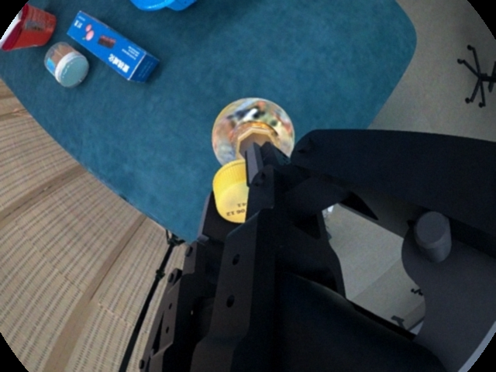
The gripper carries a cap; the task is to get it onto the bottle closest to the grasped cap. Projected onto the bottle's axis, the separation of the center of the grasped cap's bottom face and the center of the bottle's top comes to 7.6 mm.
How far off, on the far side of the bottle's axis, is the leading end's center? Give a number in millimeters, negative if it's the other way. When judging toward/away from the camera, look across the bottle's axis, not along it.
+14.8

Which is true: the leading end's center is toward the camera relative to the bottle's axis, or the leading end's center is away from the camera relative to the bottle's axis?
away

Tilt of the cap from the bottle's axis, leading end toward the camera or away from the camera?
toward

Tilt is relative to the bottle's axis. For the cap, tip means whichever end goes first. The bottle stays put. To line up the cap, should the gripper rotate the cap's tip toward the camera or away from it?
Rotate the tip 20.1° away from the camera.

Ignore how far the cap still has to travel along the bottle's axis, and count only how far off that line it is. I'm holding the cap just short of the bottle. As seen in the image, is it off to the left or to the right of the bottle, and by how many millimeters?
To the left, 10.5 mm
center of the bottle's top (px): [257, 151]
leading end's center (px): [240, 182]
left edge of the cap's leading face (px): [213, 188]
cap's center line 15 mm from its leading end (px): [246, 202]
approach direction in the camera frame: [-0.01, -0.38, 0.93]
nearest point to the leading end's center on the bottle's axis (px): [258, 154]
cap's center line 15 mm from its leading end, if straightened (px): [240, 194]
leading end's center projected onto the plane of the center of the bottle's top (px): [241, 177]
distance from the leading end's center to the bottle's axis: 18.1 mm
